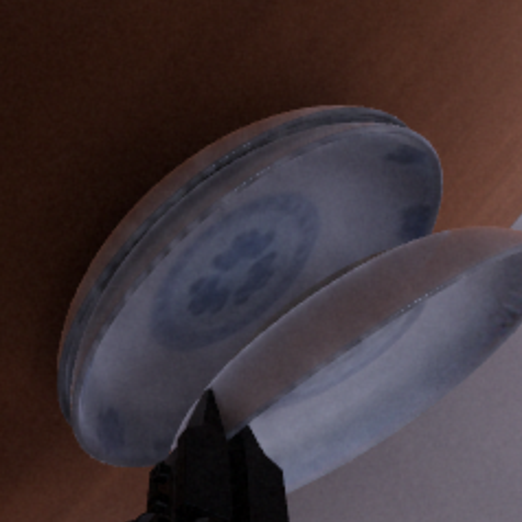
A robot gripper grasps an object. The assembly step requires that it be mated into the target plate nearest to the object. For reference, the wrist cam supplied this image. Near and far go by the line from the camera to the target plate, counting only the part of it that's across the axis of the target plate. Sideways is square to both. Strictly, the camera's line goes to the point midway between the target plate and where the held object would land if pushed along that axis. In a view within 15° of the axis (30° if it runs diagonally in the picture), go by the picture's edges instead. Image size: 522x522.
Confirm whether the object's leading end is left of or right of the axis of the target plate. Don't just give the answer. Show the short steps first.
Leading end at (332, 338), target plate at (284, 328)
Gap along the axis ≈ 13.5 mm
Pushed straight in, it lands at (314, 318)
Its miss has a component of 28.4 px right
Scale that way ≈ 2.2 px/mm
Offset = 28.4 / 2.2 = 12.9 mm
=> Right
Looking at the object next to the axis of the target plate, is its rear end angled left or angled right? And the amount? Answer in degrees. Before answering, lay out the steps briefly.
Leading end at (332, 338)
30 mm back along its center line: (367, 391)
If it were straight, that would be at (375, 386)
The difference has a component of 9.2 px left
At about 2.28 px/mm, that's 9.2 / 2.28 = 4.0 mm
Its rear end leans asin(4.0 / 30) = 8° that way, so its leading end points right
=> Left, 8°
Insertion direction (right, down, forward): [-0.54, -0.67, 0.51]
